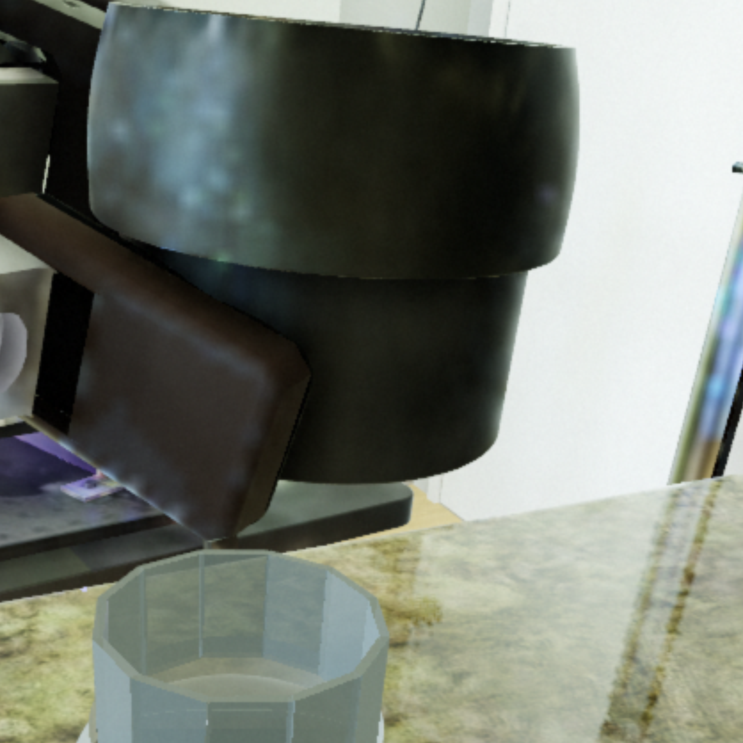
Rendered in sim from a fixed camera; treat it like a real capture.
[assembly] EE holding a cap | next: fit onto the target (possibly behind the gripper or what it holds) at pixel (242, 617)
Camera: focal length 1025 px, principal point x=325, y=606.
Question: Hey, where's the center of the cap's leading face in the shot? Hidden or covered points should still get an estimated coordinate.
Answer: x=311, y=410
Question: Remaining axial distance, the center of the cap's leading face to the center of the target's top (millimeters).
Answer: 29.9 mm
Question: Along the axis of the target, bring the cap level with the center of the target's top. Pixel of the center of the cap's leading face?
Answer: x=297, y=614
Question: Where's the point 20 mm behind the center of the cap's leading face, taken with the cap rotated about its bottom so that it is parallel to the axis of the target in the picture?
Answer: x=322, y=244
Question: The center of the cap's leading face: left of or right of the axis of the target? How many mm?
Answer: 7.7 mm right
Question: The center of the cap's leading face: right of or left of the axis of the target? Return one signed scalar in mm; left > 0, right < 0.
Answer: -7.7
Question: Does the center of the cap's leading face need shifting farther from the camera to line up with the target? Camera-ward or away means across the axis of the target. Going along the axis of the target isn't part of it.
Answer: No
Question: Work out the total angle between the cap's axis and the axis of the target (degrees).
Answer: 0.8
